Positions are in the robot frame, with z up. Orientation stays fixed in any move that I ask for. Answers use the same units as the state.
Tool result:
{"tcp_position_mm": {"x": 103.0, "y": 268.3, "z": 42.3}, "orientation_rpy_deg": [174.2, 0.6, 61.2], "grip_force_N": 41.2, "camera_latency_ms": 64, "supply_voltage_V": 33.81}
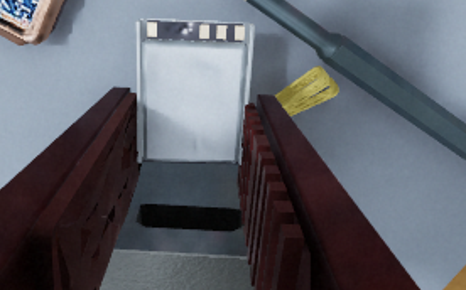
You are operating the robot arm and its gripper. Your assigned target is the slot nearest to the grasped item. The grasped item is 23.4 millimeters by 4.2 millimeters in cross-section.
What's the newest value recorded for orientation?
[174.2, 0.6, 61.2]
